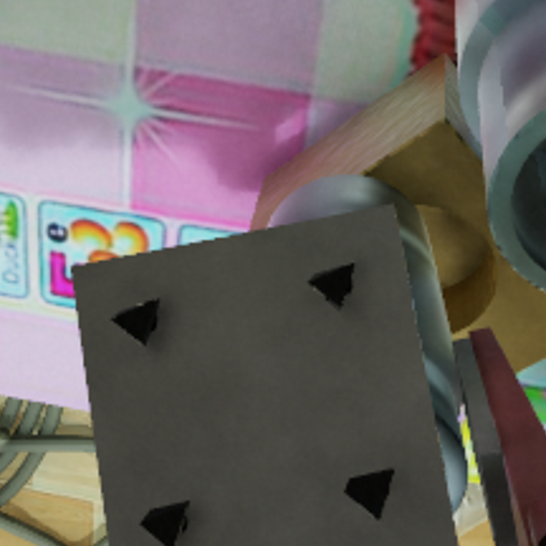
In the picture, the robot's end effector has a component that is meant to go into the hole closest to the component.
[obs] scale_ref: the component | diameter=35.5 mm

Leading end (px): (345, 250)
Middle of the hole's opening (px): (412, 276)
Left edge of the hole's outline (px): (329, 268)
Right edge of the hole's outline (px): (497, 283)
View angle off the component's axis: 28°
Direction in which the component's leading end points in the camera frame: [0.03, -0.46, 0.89]
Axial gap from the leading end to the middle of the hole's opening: 3.1 mm
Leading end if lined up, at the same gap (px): (412, 284)
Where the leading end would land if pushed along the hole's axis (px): (347, 242)
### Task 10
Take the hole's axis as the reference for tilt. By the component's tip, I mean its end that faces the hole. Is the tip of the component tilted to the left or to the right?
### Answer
The tip is tilted to the left.
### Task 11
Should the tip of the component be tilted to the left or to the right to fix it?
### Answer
The tip should be tilted to the right.
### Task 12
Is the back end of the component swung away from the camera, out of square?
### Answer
No
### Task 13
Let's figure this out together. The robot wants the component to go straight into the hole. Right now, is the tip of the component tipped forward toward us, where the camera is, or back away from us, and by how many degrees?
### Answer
Back away from us, 6 degrees.
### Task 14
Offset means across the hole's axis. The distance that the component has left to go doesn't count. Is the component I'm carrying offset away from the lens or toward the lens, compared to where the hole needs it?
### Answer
It's offset toward the lens.
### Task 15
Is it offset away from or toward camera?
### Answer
Toward
